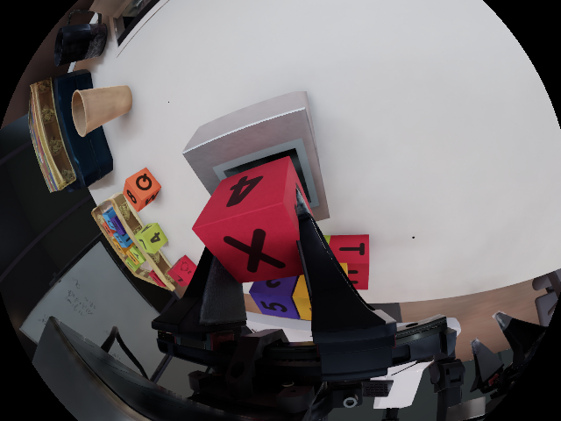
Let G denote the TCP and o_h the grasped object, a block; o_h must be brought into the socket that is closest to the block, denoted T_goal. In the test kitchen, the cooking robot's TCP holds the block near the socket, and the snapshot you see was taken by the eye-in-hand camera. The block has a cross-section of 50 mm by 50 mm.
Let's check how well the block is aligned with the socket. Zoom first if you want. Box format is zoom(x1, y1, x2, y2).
zoom(160, 70, 360, 270)
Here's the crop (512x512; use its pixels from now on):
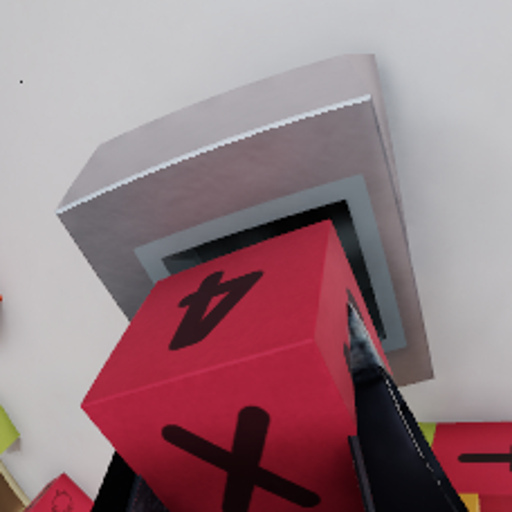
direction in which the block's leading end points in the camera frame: [0.09, -0.61, 0.79]
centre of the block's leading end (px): [277, 327]
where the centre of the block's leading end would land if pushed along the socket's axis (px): [276, 305]
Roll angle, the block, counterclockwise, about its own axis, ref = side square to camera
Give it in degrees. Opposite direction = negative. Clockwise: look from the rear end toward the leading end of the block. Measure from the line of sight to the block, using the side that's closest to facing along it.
36
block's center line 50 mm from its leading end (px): [243, 469]
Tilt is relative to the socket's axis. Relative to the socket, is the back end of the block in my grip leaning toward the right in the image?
No
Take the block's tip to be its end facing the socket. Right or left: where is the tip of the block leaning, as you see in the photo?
right
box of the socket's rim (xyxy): [160, 198, 386, 379]
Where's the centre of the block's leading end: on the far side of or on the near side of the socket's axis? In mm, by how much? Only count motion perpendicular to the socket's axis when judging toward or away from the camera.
far side, 1.8 mm
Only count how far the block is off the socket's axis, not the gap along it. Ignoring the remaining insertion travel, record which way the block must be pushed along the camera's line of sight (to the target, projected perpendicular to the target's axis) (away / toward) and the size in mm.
Toward, 1.8 mm
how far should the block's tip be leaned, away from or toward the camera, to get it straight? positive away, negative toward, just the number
-8°
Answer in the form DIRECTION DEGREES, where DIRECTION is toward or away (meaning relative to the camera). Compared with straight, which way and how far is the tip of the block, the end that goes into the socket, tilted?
away 8
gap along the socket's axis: 9.4 mm
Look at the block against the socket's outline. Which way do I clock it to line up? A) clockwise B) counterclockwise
A
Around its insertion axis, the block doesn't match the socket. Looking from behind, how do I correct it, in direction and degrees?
Clockwise by 5°
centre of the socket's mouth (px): [281, 300]
